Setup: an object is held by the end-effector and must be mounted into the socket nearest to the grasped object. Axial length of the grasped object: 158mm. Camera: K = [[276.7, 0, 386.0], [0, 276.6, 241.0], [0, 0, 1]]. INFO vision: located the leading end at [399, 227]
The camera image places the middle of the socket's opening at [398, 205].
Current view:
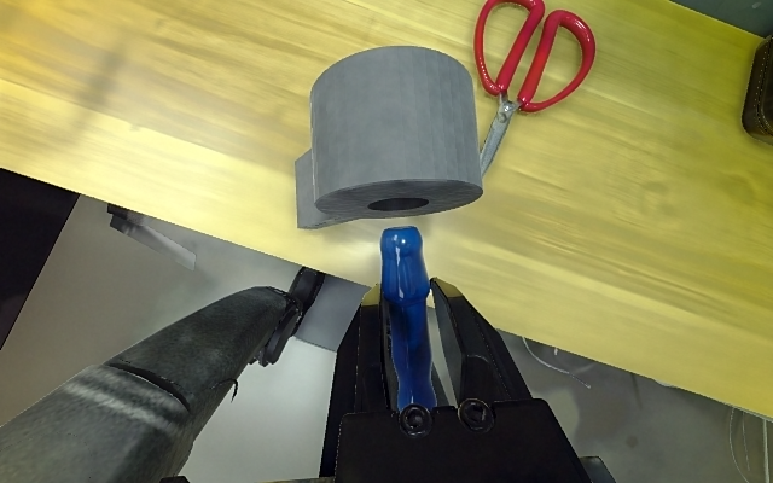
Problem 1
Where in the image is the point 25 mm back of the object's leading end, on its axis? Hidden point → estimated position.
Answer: [405, 283]
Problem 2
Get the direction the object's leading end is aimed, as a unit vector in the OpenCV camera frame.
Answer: [-0.10, -0.99, -0.14]
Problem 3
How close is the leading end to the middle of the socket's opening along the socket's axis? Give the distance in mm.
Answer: 10.8 mm
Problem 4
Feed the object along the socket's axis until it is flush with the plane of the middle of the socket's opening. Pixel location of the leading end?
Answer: [397, 203]
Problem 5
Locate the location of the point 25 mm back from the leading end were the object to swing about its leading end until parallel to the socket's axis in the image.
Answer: [403, 285]
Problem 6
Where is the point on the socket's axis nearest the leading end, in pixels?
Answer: [399, 228]
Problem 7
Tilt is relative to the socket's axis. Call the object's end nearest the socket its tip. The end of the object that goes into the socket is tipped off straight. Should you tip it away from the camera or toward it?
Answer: away
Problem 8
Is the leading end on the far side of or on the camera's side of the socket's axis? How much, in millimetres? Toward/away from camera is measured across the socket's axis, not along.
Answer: Can't tell exactly from this view: probably between 7.0 mm to the camera's side and 4.0 mm to the far side. I'd look again from closer, or from another side.
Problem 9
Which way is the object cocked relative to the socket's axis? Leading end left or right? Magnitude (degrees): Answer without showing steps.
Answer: 1° left
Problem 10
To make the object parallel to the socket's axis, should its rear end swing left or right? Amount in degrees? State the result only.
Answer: 1° left
